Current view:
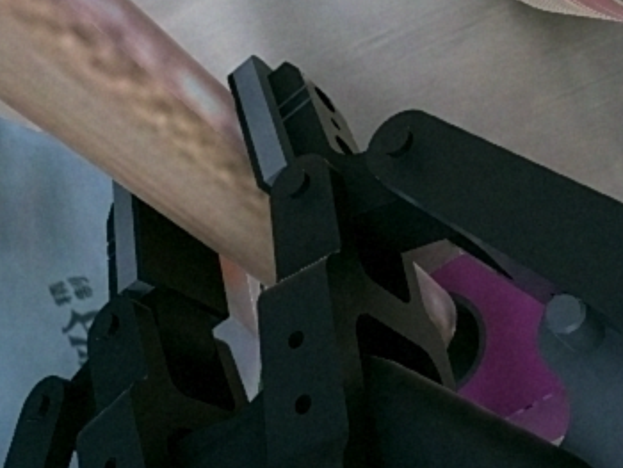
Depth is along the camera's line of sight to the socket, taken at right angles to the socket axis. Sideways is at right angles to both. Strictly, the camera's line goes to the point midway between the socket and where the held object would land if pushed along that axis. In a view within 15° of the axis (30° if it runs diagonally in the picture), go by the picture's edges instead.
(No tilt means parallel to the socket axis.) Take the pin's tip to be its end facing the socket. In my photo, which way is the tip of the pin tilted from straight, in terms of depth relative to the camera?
Toward the camera
